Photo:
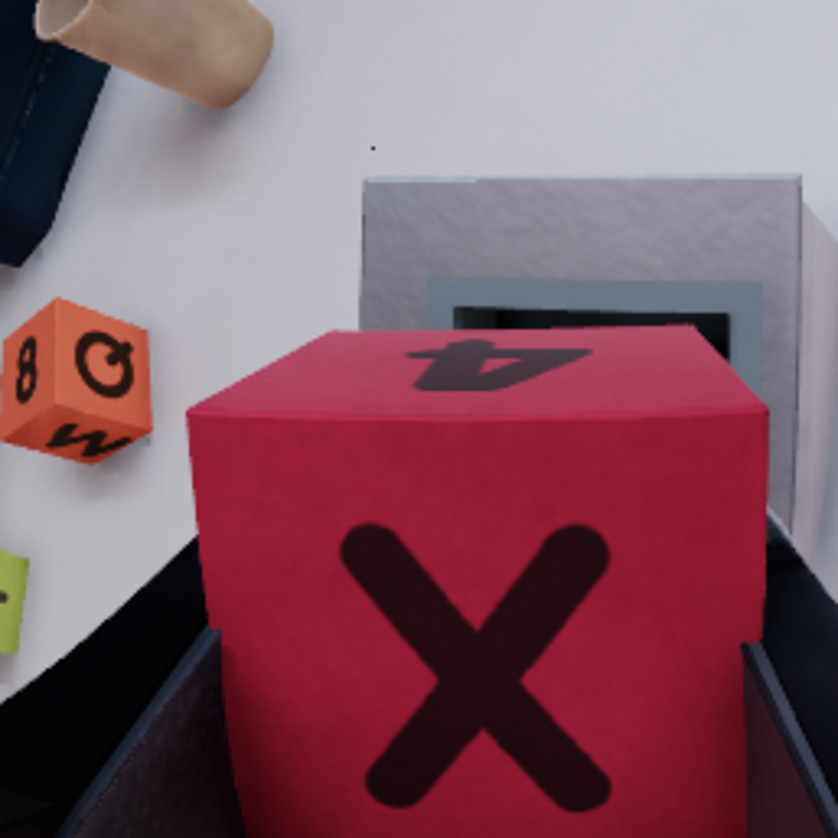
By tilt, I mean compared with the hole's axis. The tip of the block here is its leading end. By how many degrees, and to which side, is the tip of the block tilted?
13° to the left
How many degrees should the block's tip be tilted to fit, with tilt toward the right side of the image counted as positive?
13°
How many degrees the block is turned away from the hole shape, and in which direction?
2° counterclockwise
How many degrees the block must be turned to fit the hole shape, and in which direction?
2° clockwise
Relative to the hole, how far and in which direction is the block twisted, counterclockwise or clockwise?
It's twisted 2° counterclockwise.
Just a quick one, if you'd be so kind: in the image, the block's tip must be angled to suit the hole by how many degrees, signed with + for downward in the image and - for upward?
+5°
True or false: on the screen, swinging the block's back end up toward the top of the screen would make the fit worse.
False
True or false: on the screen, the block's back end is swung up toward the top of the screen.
False
